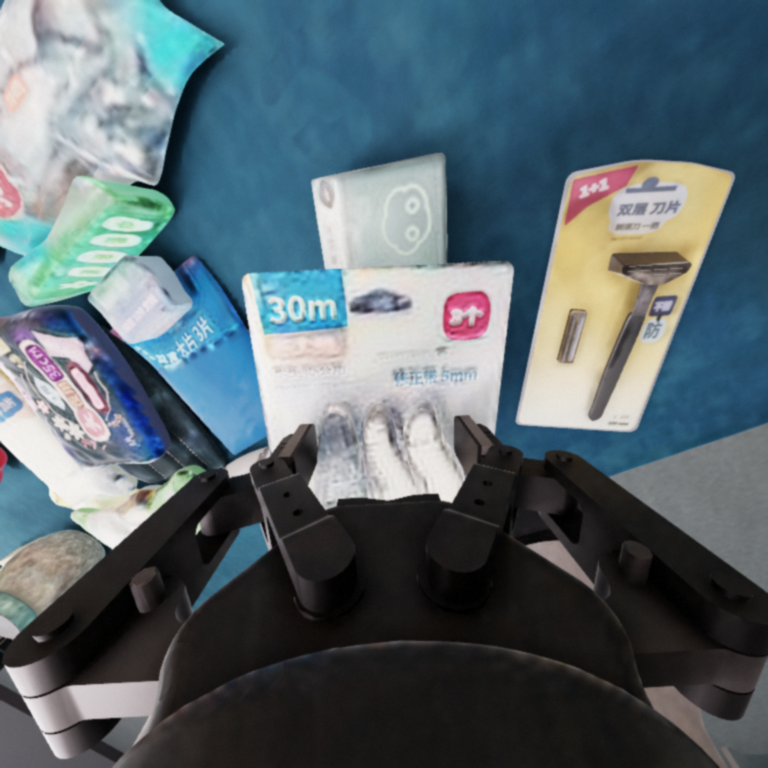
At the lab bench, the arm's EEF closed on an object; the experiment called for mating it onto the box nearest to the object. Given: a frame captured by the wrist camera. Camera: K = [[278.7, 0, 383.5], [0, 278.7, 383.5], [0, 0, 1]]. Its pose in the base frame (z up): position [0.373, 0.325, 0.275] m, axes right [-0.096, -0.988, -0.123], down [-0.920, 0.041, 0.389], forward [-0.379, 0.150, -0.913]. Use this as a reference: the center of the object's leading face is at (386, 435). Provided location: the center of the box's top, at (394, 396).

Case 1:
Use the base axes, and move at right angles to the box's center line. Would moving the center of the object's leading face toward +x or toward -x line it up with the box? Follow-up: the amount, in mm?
+x, 0.3 mm
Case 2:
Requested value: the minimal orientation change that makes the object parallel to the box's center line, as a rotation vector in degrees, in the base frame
[-9, -8, 0]
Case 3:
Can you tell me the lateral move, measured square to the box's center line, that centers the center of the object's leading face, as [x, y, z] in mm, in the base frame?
[0.3, -0.3, 0.0]
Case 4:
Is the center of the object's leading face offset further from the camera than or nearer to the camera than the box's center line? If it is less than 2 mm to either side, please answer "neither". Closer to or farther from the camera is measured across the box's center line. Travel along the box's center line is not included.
neither
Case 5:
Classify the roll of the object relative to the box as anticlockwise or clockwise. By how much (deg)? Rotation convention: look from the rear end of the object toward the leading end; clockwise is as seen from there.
clockwise, 2 degrees
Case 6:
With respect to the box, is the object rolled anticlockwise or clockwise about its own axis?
clockwise
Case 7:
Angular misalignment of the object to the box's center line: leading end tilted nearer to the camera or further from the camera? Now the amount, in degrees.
further, 10 degrees
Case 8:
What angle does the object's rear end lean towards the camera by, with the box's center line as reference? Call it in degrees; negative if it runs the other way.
10
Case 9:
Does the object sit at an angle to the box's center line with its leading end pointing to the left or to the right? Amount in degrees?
left, 7 degrees
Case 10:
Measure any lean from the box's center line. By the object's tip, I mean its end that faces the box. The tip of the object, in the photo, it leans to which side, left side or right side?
left
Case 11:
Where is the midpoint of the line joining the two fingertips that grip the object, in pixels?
(385, 434)
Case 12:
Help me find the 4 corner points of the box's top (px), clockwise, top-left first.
(305, 174), (447, 151), (450, 535), (365, 532)
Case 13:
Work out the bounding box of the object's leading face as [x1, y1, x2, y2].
[240, 260, 511, 567]
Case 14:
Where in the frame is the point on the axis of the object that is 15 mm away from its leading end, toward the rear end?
(387, 448)
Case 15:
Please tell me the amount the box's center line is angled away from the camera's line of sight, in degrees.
26 degrees
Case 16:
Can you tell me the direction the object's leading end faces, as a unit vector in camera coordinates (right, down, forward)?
[-0.03, -0.25, 0.97]
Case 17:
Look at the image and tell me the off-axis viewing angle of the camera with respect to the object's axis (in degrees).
25 degrees
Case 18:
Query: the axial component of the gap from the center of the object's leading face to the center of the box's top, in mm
49.5 mm
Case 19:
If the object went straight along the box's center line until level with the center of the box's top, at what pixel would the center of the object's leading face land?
(394, 397)
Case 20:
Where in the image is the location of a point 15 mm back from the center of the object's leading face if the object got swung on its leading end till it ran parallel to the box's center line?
(382, 451)
